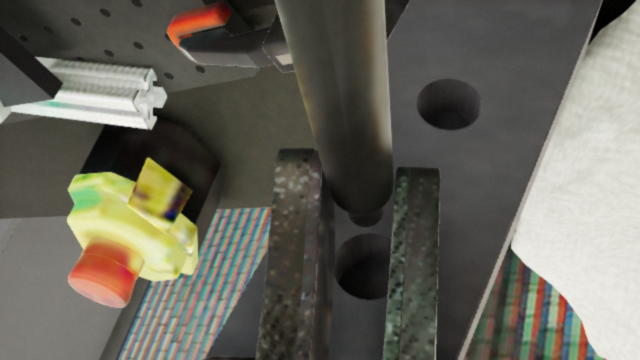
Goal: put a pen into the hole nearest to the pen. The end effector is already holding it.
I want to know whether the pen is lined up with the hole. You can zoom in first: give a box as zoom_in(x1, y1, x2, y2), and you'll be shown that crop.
zoom_in(230, 40, 550, 360)
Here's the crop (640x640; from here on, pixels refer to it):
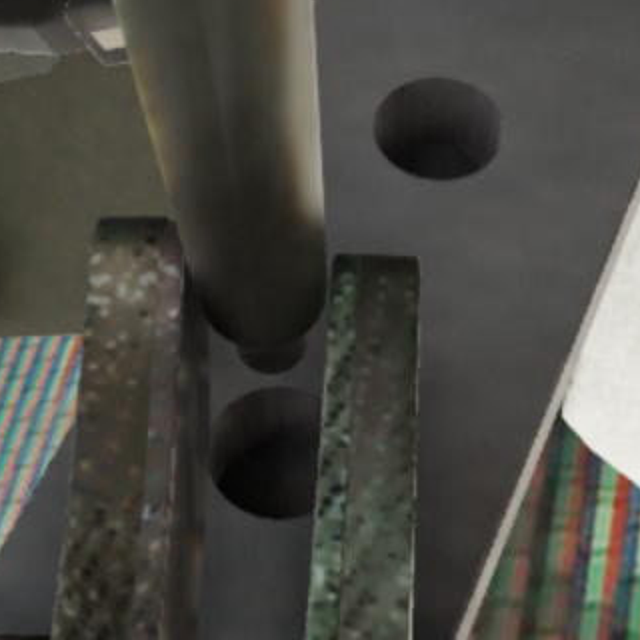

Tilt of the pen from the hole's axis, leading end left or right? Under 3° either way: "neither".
neither

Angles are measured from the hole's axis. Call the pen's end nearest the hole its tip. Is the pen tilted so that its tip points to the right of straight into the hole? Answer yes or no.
yes

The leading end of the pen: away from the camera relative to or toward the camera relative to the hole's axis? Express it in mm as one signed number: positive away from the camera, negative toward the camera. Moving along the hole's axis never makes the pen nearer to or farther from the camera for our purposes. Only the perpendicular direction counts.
0

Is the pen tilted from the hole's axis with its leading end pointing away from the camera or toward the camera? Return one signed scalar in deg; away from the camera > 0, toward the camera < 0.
+10.4

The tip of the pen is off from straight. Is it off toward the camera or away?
away

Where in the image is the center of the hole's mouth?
[279, 451]

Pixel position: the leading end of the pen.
[271, 340]

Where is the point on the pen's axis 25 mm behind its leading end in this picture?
[252, 224]

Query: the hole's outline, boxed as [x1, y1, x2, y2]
[205, 386, 353, 519]

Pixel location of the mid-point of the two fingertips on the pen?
[255, 282]

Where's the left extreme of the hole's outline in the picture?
[205, 455]

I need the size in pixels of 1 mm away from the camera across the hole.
9.3

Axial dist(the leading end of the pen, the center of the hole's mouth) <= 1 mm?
No

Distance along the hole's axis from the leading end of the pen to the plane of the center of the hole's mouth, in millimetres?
22 mm

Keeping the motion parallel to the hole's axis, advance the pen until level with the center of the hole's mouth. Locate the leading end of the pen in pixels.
[278, 452]
